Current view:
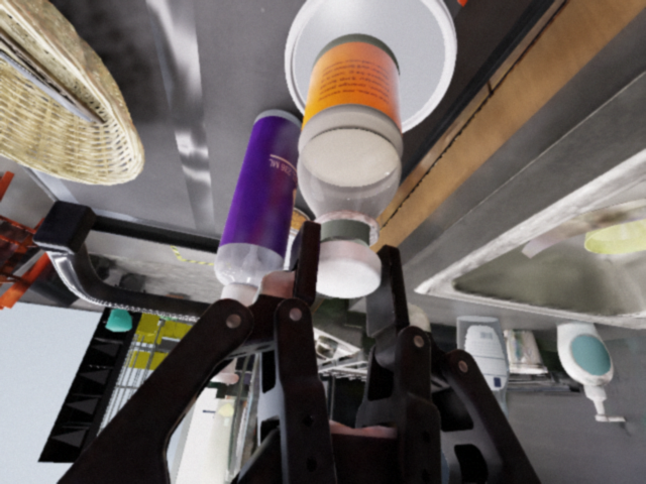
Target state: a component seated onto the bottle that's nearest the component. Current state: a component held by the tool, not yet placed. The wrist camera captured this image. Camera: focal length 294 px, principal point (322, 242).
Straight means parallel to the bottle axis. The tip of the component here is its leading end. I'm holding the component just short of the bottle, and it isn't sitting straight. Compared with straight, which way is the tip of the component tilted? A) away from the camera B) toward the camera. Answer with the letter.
A

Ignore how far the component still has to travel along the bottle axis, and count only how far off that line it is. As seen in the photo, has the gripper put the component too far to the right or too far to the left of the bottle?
It has put it too far to the left.

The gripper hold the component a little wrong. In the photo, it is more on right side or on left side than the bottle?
Left side

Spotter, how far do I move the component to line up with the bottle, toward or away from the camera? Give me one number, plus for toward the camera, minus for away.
-9.8 mm

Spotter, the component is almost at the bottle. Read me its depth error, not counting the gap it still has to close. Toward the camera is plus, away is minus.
+9.8 mm
